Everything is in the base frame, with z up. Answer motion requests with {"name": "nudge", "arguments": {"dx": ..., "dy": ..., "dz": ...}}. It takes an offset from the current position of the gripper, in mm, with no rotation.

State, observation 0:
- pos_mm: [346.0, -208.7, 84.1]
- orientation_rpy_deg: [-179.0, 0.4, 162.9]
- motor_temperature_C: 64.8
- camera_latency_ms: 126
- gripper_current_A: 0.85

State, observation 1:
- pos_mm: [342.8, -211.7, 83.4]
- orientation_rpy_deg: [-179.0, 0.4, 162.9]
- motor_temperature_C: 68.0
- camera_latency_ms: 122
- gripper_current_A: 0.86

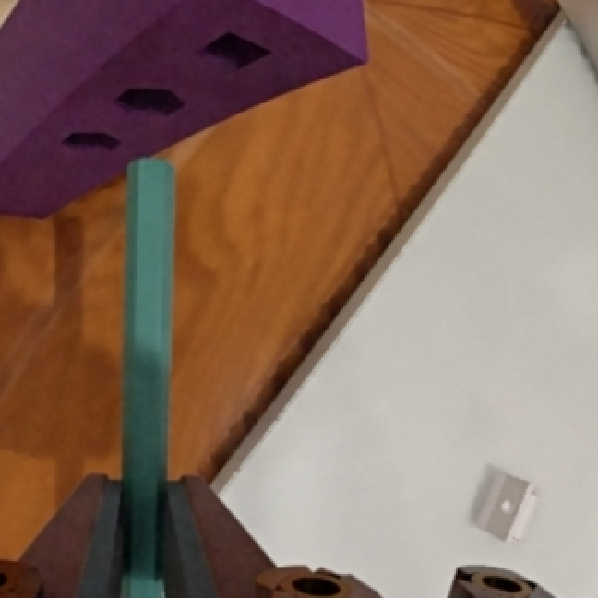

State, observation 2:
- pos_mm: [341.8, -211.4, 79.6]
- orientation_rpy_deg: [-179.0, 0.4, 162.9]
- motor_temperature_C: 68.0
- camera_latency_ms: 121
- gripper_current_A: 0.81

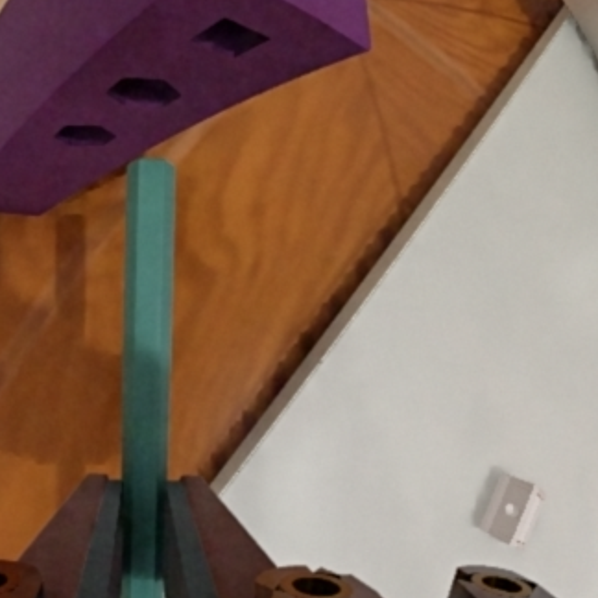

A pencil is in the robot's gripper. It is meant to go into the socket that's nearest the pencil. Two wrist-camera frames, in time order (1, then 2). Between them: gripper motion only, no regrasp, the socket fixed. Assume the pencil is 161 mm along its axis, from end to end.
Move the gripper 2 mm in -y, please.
{"name": "nudge", "arguments": {"dx": 0.0, "dy": -2.0, "dz": 0.0}}
